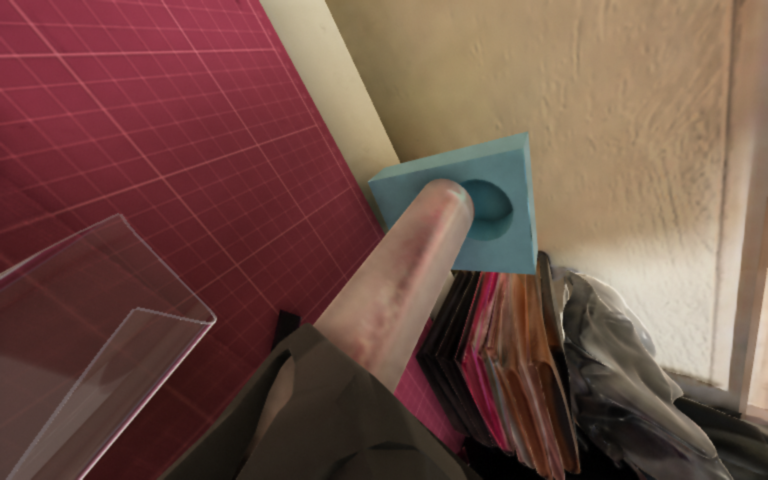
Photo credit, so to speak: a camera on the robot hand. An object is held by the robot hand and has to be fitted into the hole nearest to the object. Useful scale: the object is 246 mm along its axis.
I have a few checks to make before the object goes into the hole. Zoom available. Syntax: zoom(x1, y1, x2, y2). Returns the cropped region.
zoom(270, 110, 550, 390)
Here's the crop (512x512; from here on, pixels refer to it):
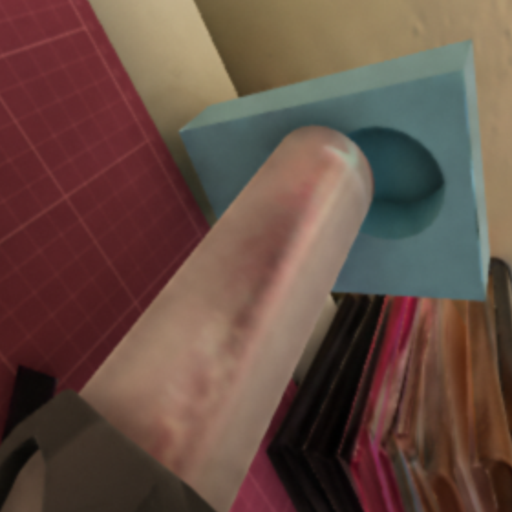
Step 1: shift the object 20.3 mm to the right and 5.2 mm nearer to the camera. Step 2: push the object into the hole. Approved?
Yes. It's already straight, so go ahead.
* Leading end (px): [322, 178]
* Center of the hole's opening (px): [380, 187]
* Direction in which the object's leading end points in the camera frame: [0.49, -0.60, 0.63]
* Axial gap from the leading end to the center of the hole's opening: 2.1 mm
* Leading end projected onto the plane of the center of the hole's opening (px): [324, 175]
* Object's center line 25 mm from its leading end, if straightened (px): [300, 215]
